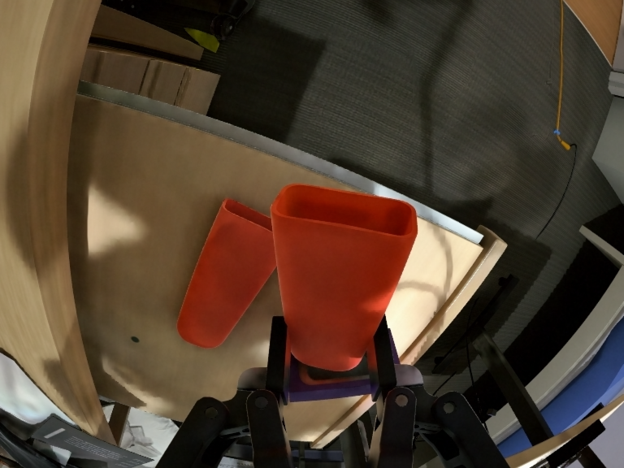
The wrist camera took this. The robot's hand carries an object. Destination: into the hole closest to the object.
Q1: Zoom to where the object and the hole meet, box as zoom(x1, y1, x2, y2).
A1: zoom(170, 160, 450, 440)
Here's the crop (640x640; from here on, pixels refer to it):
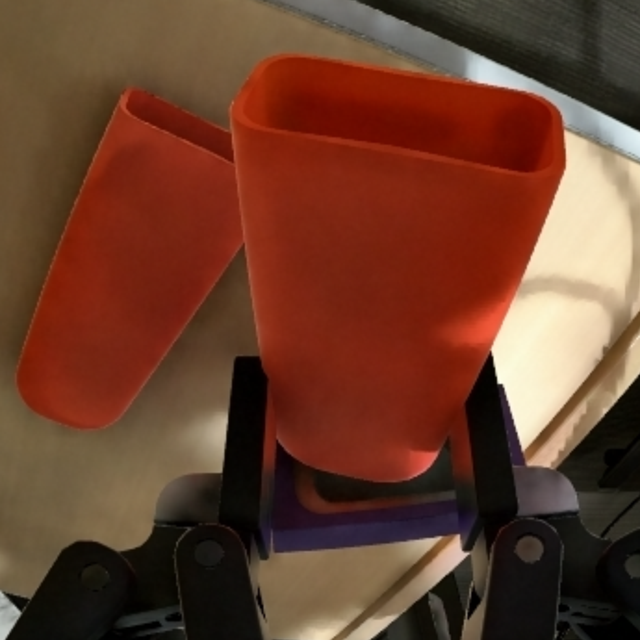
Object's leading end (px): (353, 451)
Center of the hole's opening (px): (389, 461)
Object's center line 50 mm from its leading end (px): (370, 338)
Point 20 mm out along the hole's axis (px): (400, 426)
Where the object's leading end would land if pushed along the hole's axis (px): (353, 456)
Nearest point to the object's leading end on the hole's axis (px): (390, 456)
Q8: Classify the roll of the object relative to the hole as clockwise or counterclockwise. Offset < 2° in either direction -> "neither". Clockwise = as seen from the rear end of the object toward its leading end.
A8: Clockwise
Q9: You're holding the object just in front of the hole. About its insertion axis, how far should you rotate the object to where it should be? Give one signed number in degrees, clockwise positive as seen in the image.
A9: -19°
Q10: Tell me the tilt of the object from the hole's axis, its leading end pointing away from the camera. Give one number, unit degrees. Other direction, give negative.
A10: -1
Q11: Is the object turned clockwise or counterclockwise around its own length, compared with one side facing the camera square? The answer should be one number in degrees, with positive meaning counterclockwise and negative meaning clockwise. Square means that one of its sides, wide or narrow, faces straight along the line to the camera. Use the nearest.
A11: -5
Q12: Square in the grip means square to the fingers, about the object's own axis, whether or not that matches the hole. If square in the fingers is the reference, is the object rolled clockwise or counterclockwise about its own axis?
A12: Clockwise
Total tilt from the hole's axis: 1°
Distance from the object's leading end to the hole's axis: 9.3 mm
